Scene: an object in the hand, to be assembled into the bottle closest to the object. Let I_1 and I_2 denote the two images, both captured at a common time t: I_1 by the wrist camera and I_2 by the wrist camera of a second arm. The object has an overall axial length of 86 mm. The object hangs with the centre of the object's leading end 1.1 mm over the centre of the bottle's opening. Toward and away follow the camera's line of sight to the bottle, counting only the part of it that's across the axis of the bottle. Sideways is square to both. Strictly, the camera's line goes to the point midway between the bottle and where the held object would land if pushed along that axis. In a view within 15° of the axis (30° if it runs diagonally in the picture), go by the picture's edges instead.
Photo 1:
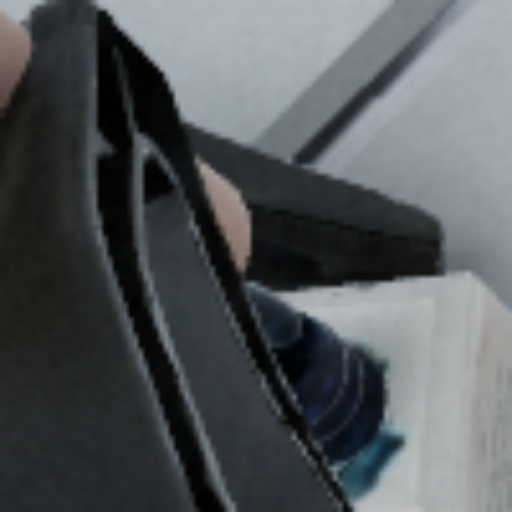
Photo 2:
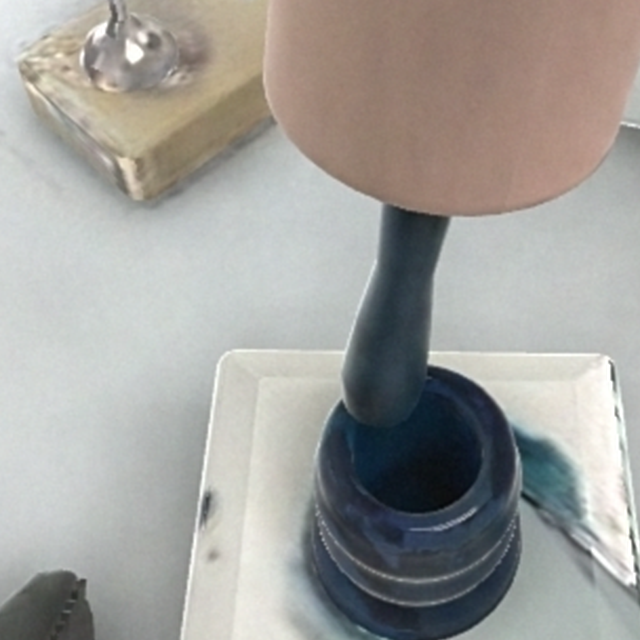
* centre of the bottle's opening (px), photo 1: [271, 357]
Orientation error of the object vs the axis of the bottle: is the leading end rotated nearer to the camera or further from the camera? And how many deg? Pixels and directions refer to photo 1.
8° further
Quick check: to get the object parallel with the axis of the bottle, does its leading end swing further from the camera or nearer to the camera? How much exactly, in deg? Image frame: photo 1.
8° nearer
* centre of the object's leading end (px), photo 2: [377, 404]
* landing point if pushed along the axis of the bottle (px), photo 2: [377, 413]
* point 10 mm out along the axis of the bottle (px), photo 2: [419, 353]
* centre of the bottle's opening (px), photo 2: [417, 444]
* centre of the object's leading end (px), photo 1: [286, 330]
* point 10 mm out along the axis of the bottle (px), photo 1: [223, 316]
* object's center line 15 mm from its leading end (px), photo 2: [411, 235]
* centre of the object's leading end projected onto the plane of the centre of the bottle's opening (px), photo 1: [291, 334]
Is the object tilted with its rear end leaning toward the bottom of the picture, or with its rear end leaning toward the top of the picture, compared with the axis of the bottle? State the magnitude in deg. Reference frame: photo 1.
3° down
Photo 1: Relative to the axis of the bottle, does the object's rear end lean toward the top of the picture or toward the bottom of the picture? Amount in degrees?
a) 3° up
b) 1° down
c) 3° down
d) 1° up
c
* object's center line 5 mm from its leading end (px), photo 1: [265, 315]
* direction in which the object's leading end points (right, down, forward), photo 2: [-0.12, 0.73, 0.67]
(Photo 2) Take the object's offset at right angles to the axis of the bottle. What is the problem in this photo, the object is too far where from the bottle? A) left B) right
A
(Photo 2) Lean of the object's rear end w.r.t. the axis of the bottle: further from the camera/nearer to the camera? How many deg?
4° further
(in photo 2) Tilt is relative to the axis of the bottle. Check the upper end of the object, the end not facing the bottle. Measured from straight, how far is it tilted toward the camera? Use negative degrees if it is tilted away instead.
-4°
